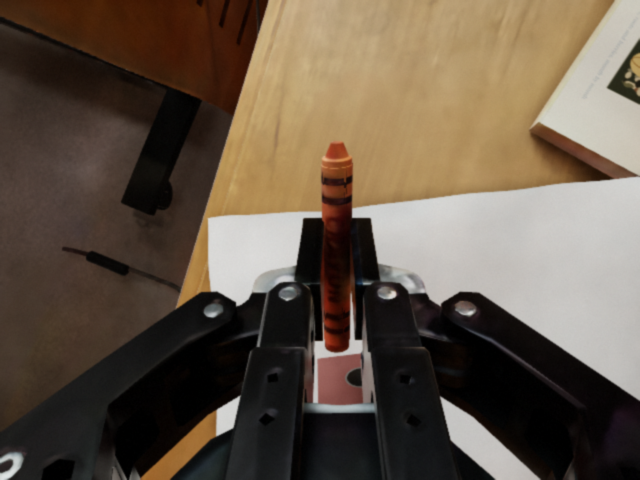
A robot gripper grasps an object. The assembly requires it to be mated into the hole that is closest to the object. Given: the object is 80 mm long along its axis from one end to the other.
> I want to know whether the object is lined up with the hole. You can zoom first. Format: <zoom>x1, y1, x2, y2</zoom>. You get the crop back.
<zoom>250, 230, 450, 430</zoom>
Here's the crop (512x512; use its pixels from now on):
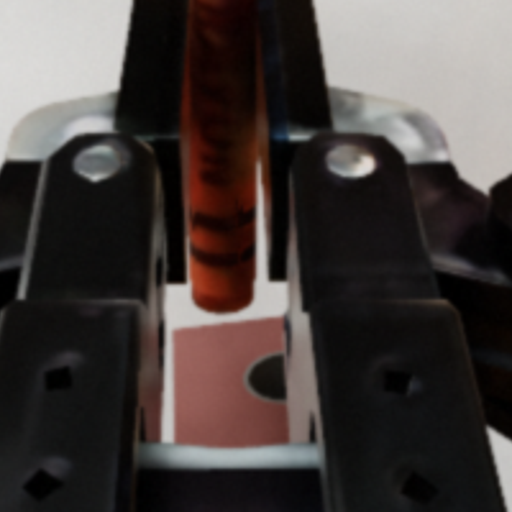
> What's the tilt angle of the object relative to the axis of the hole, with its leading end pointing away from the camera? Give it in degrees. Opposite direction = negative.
1
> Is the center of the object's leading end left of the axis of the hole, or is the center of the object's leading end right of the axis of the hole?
left
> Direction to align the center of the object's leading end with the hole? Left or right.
right
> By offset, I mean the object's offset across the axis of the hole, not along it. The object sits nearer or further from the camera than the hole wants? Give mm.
Nearer, 2 mm.
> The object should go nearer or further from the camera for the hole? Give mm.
Further, 2 mm.
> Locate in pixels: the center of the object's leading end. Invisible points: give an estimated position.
(222, 299)
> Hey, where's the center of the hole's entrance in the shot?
(287, 376)
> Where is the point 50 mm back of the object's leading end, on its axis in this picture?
(221, 2)
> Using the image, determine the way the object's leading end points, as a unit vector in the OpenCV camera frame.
[0.02, 0.89, 0.45]
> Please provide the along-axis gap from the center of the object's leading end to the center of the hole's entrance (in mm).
19 mm
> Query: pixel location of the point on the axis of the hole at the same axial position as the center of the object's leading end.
(275, 284)
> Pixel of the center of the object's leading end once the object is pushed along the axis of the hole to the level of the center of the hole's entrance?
(237, 390)
